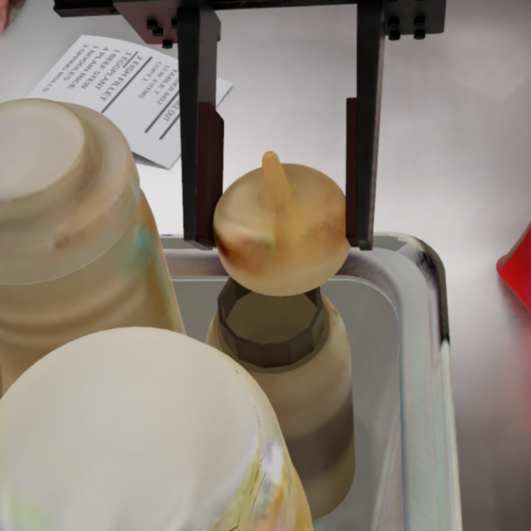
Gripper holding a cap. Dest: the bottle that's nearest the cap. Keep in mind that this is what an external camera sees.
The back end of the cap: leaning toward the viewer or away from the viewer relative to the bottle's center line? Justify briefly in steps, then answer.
If it were straight, the cap would be seen about 39° from end-on
It's seen about 37° from end-on
Its back end leans 39 - 37 = 2° toward the viewer, so its lower end points away from the viewer
Answer: toward
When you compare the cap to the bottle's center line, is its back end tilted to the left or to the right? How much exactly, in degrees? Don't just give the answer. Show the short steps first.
Lower end at [284, 241]
30 mm back along its center line: [274, 180]
If it were straight, that would be at [277, 177]
The difference has a component of 3.4 px to the left
At about 3.45 px/mm, that's 3.4 / 3.45 = 1.0 mm
Its back end leans asin(1.0 / 30) = 2° that way, so its lower end points to the right
Answer: left, 2°
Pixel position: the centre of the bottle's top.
[269, 302]
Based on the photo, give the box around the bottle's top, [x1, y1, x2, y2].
[217, 260, 322, 347]
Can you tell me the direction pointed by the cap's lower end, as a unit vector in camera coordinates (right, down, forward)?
[0.12, 0.57, 0.81]
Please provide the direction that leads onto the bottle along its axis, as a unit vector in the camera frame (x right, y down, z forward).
[0.09, 0.60, 0.79]
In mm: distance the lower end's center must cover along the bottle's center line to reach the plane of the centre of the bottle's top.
32.2 mm
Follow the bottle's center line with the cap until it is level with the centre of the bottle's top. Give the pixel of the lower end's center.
[291, 299]
